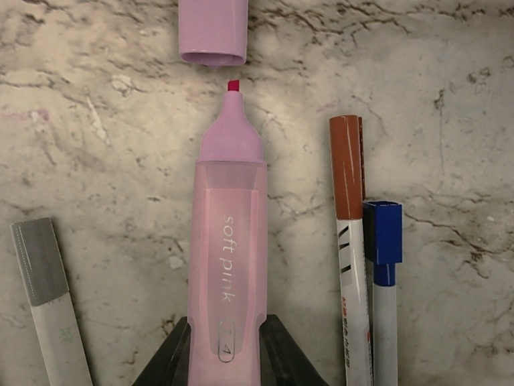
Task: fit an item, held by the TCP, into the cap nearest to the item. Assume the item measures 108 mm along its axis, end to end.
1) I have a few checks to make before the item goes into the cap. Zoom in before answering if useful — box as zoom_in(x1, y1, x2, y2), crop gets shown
zoom_in(120, 10, 310, 200)
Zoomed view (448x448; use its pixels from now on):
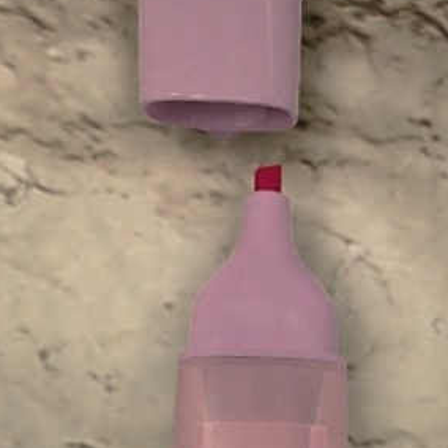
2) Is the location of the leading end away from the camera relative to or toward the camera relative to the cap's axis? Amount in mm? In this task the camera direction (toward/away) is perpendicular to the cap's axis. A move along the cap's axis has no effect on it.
2.3 mm toward
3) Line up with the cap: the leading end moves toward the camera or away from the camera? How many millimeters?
2.3 mm away
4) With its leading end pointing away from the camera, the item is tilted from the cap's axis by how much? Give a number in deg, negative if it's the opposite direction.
12.1
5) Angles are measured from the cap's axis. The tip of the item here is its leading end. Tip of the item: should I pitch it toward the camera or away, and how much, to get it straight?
Toward, 12.1°
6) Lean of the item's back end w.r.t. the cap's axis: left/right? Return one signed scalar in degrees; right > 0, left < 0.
-1.0
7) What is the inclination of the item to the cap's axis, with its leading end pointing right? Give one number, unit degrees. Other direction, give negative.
1.0
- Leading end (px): (268, 163)
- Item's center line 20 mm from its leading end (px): (265, 291)
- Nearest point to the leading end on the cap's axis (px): (220, 165)
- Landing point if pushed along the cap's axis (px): (269, 114)
